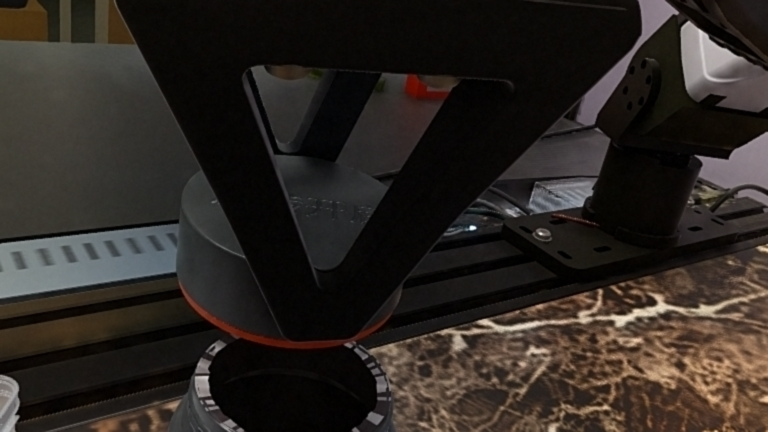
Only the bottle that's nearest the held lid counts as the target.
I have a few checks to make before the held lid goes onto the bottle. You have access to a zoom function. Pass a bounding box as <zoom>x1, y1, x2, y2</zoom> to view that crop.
<zoom>100, 102, 430, 432</zoom>
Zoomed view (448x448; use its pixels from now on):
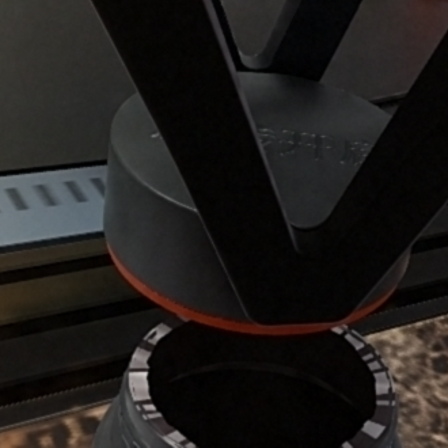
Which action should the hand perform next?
Tilt the held lid's back end 5° farther from the camera, pivoting on its leading end. Shift the held lid 4 mm right and 15 mm closer to the camera. Then push it straight on.
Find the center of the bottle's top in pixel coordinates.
[265, 375]
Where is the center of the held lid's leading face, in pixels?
[258, 237]
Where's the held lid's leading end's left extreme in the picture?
[109, 214]
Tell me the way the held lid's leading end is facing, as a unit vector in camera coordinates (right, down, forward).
[-0.20, 0.85, 0.48]
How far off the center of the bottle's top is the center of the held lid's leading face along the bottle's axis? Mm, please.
17 mm
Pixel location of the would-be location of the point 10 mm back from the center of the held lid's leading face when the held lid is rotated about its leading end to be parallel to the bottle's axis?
[266, 185]
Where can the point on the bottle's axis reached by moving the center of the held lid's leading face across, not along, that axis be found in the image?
[279, 287]
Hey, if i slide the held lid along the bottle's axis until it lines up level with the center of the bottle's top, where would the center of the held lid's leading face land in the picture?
[246, 320]
